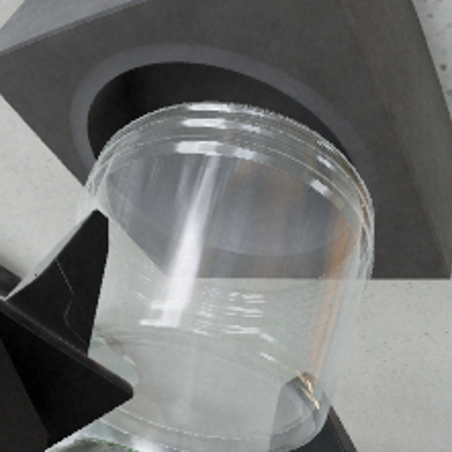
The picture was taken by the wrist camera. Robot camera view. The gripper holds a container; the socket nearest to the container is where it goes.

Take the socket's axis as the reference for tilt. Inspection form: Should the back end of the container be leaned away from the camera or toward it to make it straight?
The back end should be leaned 8.8° away from the camera.
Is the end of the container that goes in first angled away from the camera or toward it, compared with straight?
away
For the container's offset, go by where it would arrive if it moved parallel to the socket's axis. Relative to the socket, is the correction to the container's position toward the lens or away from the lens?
Toward the lens
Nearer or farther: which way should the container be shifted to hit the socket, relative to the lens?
Nearer
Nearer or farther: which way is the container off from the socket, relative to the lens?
Farther
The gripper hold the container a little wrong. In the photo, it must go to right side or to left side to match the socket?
Left side
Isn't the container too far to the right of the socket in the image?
Yes
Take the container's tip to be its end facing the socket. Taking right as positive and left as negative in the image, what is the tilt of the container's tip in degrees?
-5.3°
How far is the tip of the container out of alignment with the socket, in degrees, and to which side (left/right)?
5.3 degrees, left
